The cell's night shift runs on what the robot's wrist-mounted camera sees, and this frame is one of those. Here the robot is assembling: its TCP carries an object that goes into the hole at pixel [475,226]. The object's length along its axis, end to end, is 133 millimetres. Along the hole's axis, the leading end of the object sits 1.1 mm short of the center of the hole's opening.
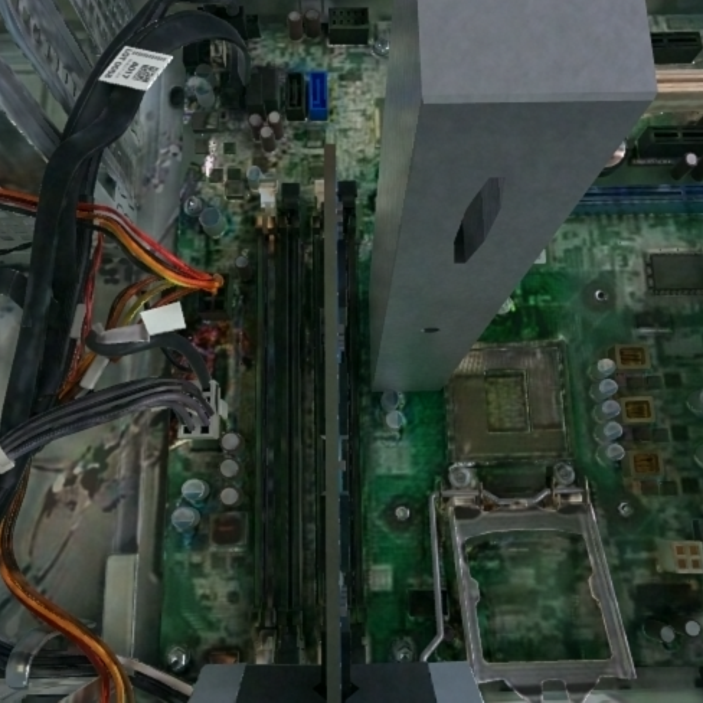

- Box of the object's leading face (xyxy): [323, 143, 339, 232]

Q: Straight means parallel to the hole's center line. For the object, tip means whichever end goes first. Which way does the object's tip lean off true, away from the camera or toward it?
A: Toward

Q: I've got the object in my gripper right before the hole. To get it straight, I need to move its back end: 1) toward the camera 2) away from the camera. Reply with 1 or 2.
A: 1

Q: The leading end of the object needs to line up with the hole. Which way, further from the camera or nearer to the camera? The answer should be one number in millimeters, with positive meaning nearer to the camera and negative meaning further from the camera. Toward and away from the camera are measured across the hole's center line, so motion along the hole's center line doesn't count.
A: -16

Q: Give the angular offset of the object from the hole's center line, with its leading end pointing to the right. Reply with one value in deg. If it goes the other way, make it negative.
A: +1
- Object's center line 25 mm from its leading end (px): (334, 385)
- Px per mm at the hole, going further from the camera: 2.7
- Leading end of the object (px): (333, 195)

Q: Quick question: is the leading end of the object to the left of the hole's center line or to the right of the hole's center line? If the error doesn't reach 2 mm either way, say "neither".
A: Left

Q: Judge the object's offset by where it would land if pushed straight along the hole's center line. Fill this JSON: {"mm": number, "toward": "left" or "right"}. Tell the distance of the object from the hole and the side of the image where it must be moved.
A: {"mm": 20, "toward": "right"}
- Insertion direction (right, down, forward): [-0.02, -0.97, 0.25]
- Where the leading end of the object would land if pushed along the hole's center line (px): (333, 187)
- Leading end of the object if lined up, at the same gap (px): (476, 233)
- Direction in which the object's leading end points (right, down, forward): [-0.01, -0.98, 0.18]
